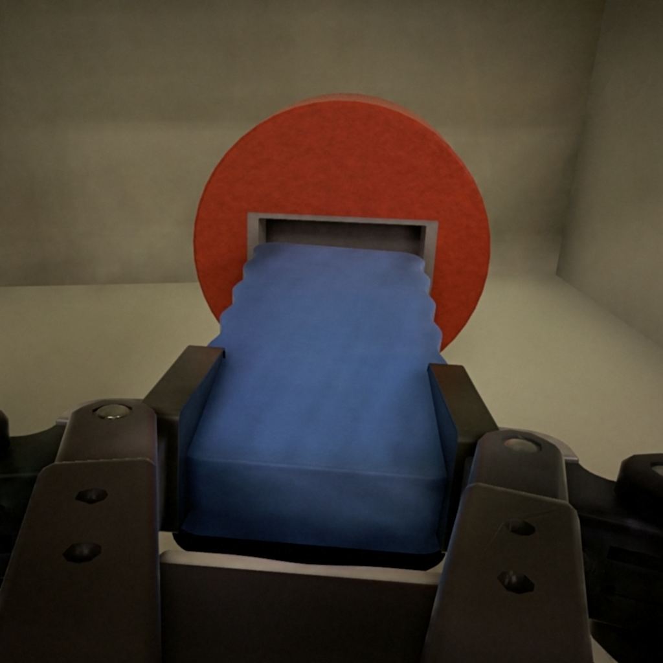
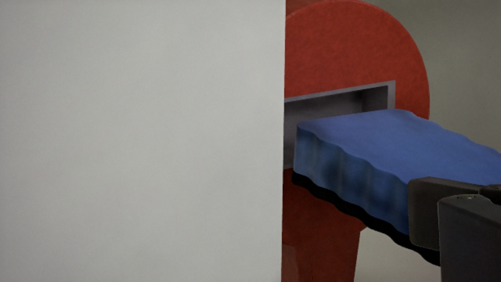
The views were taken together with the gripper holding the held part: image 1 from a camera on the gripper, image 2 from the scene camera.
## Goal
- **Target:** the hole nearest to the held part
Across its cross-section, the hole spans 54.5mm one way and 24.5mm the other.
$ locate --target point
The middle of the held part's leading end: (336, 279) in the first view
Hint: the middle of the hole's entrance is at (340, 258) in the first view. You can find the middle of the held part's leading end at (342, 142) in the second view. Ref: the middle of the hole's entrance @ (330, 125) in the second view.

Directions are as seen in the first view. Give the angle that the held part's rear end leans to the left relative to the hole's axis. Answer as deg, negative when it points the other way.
-1
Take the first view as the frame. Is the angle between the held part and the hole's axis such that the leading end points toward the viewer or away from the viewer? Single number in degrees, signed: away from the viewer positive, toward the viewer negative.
-3
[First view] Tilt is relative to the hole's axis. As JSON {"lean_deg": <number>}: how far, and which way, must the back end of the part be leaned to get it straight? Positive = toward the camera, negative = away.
{"lean_deg": 3}
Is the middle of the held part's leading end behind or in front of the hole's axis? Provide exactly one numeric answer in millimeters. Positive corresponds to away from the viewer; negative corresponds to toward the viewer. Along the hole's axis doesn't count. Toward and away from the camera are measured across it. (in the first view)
4
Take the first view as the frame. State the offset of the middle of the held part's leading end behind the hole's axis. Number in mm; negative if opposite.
4
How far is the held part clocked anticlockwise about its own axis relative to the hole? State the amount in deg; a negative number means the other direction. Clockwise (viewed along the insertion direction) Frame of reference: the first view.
-2
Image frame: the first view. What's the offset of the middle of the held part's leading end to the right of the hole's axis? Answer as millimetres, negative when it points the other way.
0
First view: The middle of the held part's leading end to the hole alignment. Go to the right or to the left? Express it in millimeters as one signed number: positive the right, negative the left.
0
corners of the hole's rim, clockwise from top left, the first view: (257, 217), (426, 225), (419, 296), (258, 288)
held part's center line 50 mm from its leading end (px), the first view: (327, 356)
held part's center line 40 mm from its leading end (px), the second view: (407, 175)
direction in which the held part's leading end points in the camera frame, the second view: [-0.53, -0.30, 0.79]
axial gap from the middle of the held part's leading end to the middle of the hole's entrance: 9 mm
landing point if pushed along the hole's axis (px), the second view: (328, 136)
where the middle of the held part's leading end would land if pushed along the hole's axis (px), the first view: (337, 270)
